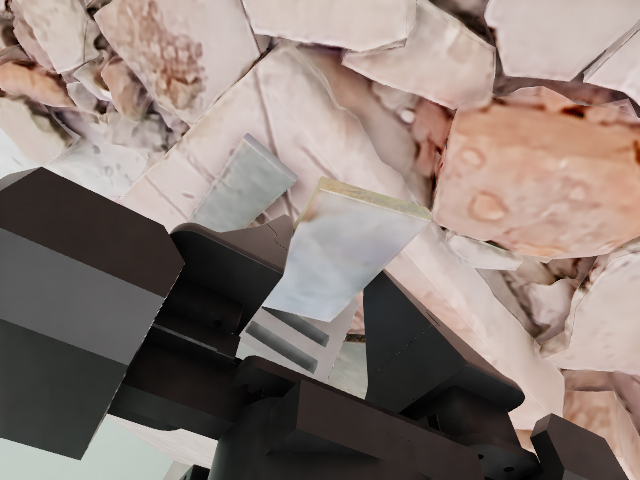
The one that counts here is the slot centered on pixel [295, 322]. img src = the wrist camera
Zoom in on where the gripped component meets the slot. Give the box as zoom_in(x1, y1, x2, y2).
zoom_in(210, 150, 490, 430)
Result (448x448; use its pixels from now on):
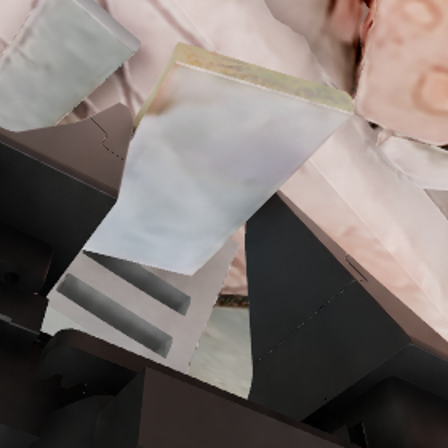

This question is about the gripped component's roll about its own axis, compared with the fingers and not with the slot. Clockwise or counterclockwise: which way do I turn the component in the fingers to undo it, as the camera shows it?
clockwise

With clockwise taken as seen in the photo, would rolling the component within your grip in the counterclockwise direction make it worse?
Yes

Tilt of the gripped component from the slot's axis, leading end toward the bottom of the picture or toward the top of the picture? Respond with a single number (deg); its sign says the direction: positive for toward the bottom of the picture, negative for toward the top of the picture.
-2

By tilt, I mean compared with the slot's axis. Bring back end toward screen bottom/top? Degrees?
Toward screen top, 2°

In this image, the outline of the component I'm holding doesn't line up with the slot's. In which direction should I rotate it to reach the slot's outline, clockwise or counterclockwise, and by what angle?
Clockwise, 20°.

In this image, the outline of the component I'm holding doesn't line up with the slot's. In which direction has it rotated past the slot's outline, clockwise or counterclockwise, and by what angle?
Counterclockwise, 20°.
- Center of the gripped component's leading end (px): [133, 253]
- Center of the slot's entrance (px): [137, 275]
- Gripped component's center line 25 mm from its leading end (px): [156, 222]
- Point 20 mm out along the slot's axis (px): [155, 254]
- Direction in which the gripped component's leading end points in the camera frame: [-0.35, 0.54, 0.77]
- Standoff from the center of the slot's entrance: 19.7 mm
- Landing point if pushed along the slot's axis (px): [116, 274]
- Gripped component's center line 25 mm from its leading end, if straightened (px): [158, 220]
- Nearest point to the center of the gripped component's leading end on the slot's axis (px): [155, 254]
